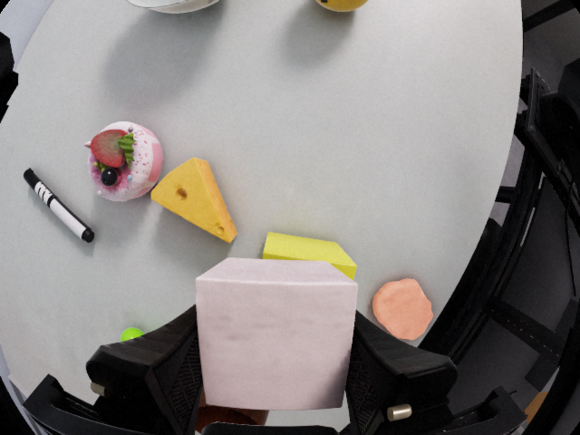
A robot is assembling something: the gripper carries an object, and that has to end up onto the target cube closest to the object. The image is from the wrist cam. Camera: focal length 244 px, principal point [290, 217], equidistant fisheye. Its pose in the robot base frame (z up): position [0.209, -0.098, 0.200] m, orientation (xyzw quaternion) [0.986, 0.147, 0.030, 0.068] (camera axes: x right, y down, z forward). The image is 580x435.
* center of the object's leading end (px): [275, 307]
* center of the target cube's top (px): [302, 302]
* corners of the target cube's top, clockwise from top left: [262, 251], [358, 264], [336, 341], [251, 332]
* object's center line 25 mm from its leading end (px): [275, 322]
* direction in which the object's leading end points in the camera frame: [-0.05, 0.03, 1.00]
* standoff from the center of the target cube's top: 7.7 mm
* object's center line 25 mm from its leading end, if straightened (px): [275, 330]
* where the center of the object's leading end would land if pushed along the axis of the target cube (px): [275, 301]
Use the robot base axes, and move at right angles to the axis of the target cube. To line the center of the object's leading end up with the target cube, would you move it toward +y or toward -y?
+y
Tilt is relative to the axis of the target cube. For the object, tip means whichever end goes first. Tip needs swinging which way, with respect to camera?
Toward the camera.
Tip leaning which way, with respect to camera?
Away from the camera.
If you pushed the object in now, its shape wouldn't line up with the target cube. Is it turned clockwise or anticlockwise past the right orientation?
It's turned anticlockwise past it.
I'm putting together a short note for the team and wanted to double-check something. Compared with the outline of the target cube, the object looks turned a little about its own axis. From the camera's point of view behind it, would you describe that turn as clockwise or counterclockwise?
Counterclockwise
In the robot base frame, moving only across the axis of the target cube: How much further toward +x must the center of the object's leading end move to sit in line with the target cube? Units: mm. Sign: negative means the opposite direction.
16.8
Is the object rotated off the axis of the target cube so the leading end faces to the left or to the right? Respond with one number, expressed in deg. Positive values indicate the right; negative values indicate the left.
-1
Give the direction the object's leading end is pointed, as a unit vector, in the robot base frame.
[0.04, -0.17, -0.98]
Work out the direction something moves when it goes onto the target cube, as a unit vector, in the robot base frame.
[0.00, 0.00, -1.00]
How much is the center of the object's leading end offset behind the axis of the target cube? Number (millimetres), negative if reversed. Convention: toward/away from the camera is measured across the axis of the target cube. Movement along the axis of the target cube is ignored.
-2.0
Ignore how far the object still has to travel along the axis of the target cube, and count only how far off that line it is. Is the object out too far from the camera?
No
